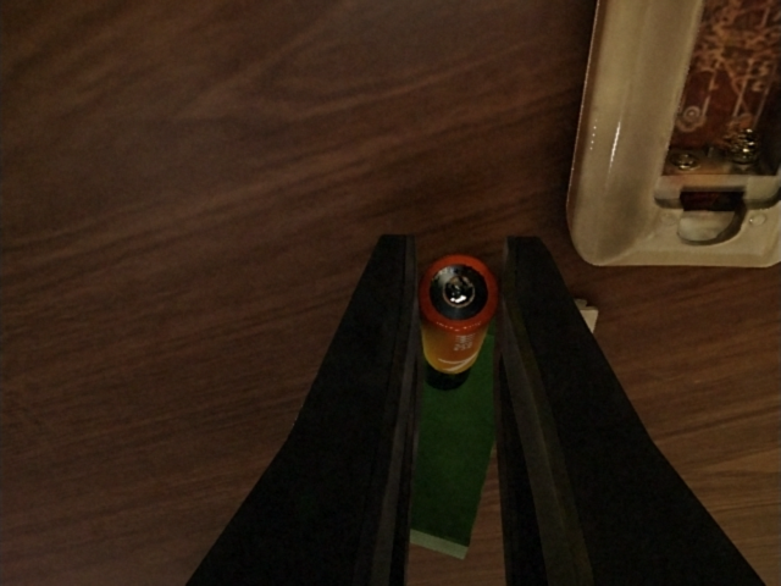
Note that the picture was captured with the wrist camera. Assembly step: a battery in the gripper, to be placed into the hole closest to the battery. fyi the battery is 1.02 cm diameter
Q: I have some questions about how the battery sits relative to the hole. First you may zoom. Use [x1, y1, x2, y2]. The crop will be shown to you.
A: [300, 160, 600, 460]
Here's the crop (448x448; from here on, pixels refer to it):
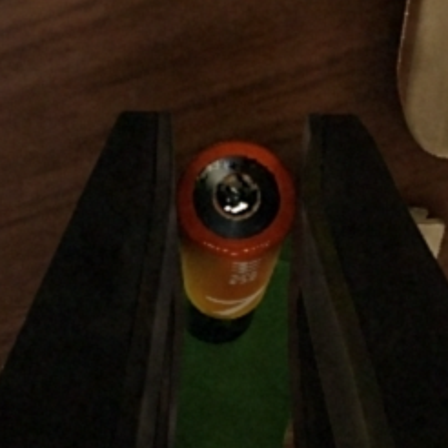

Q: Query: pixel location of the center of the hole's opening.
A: [216, 306]

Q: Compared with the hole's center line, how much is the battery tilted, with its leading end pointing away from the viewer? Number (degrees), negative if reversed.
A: 12

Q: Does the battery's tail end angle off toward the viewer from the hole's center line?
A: Yes

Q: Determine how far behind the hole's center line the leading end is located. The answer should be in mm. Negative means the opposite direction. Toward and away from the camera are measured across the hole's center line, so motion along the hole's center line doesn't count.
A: -2.8

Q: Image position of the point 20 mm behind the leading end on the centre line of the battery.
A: [229, 248]

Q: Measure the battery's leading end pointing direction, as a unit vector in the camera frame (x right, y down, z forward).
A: [0.06, 0.24, 0.97]

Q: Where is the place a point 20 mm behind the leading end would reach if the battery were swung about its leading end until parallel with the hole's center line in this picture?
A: [227, 211]

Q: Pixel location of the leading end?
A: [224, 278]

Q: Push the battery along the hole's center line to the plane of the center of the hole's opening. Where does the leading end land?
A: [222, 325]

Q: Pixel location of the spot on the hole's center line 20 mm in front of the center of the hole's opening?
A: [217, 252]

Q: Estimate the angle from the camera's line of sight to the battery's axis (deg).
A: 9
